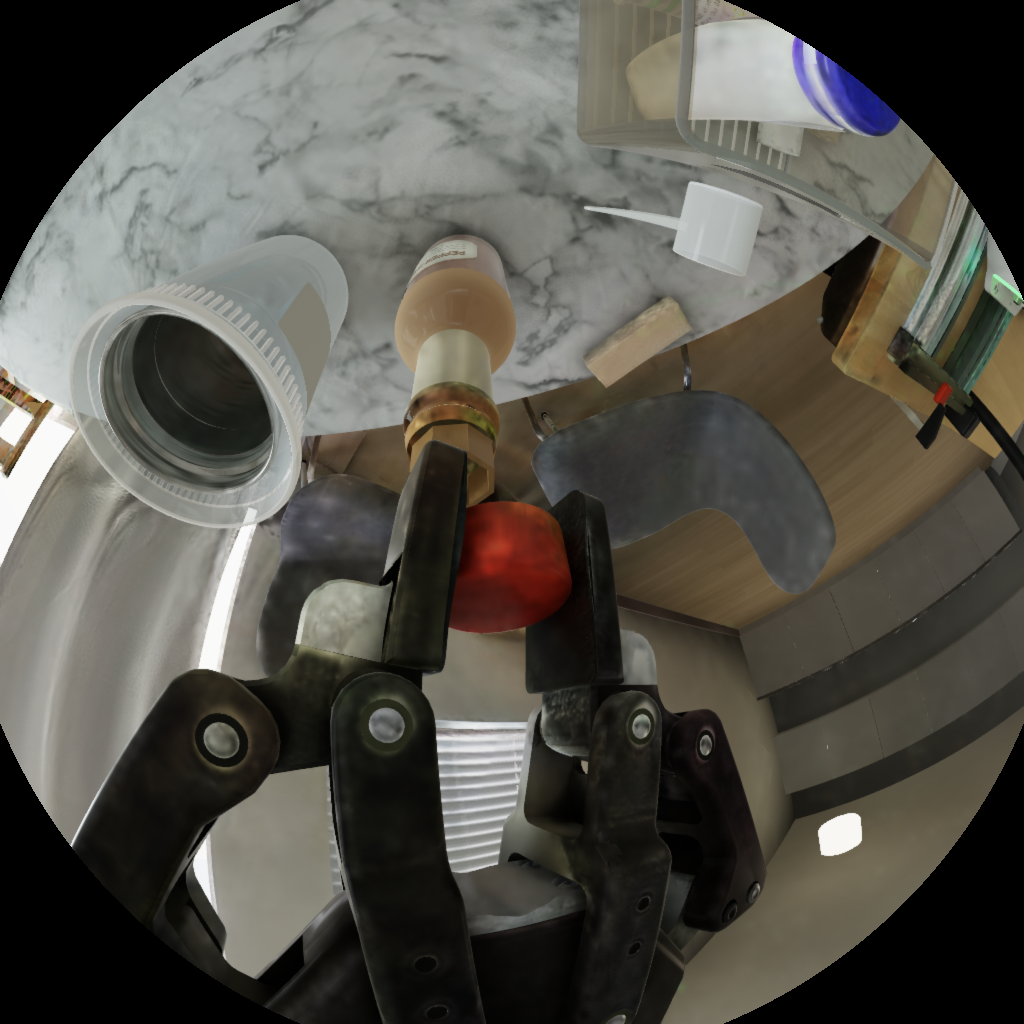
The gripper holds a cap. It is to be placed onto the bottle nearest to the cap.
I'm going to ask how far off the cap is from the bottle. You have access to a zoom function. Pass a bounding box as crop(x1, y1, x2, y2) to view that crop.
crop(360, 400, 670, 710)
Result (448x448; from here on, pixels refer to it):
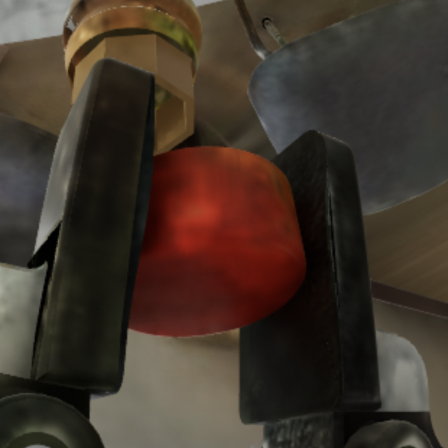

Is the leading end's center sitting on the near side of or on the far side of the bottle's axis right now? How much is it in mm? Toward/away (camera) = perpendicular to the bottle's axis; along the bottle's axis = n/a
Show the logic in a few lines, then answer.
Leading end at (195, 210), bottle at (134, 119)
Gap along the axis ≈ 21.4 mm
Pushed straight on, it lands at (185, 96)
Its miss has a component of 21.7 px to the near side
Scale that way ≈ 4.3 px/mm
Offset = 21.7 / 4.3 = 5.0 mm
Final answer: 5.0 mm to the near side

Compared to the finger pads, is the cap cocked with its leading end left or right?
left

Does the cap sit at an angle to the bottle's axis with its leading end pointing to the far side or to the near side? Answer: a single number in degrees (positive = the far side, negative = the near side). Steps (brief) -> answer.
Leading end at (195, 210)
10 mm back along its center line: (204, 272)
If it were straight, that would be at (201, 277)
The difference has a component of 4.4 px to the near side
At about 3.6 px/mm, that's 4.4 / 3.6 = 1.2 mm
Its back end leans asin(1.2 / 10) = 7° that way, so its leading end points to the far side
Final answer: 7

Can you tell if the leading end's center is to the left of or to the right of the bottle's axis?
right

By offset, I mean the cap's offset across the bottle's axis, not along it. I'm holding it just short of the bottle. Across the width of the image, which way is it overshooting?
To the right.

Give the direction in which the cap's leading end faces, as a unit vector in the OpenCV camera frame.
[-0.14, -0.70, 0.70]
